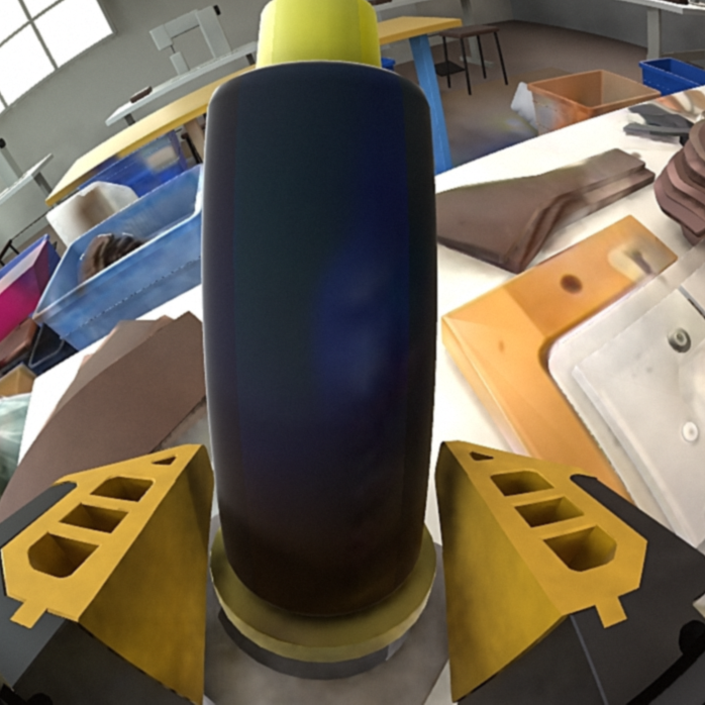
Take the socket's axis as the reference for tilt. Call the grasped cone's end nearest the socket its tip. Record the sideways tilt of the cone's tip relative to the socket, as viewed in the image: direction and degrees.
Right, 9°
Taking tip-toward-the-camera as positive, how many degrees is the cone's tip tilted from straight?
-2 degrees
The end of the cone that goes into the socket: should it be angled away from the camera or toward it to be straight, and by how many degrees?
Toward the camera, 2°
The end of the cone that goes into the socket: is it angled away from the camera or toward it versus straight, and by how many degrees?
Away from the camera, 2°
